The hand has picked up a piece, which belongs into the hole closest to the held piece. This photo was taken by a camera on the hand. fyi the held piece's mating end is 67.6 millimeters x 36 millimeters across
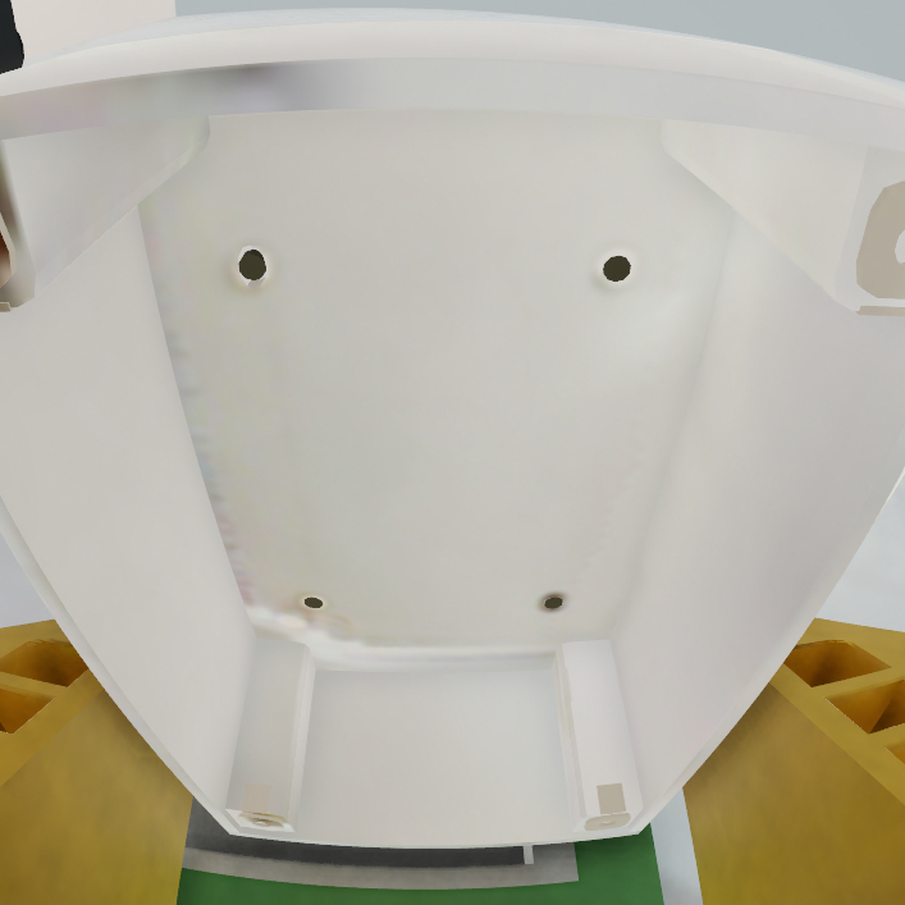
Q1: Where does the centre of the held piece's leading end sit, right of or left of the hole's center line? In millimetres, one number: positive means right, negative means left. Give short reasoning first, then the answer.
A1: Bottom at x=433, y=753, hole at x=340, y=771
Gap along the axis ≈ 12.2 mm
Pushed straight in, it lands at x=433, y=775
Its miss has a component of 90.9 px right
Scale that way ≈ 5.28 px/mm
Offset = 90.9 / 5.28 = 17.2 mm
=> 17.2
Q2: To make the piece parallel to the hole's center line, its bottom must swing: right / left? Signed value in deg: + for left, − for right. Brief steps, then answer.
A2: Bottom at x=433, y=753
50 mm back along its center line: x=433, y=605
If it were straight, that would be at x=437, y=601
The difference has a component of 4.6 px left
At about 8.71 px/mm, that's 4.6 / 8.71 = 0.5 mm
Its back end leans asin(0.5 / 50) = 1° that way, so its bottom points right
=> 1
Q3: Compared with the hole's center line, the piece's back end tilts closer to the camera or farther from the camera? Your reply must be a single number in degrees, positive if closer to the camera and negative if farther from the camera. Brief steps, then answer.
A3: If it were straight, the piece would be seen about 21° from end-on
It's seen about 20° from end-on
Its back end leans 21 - 20 = 1° closer to the camera, so its bottom points farther from the camera
=> 1
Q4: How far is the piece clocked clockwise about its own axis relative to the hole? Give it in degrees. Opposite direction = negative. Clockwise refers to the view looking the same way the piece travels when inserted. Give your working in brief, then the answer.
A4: Across its bottom, its midline runs from x=243, y=743 to x=623, y=743
Matched to the hole, that would run from x=243, y=744 to x=623, y=742
So it's rolled about 0°
=> 0
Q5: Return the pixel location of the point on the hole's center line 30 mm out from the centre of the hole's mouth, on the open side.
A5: x=320, y=710
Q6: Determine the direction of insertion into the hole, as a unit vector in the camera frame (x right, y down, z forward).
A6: [-0.02, 0.83, 0.56]
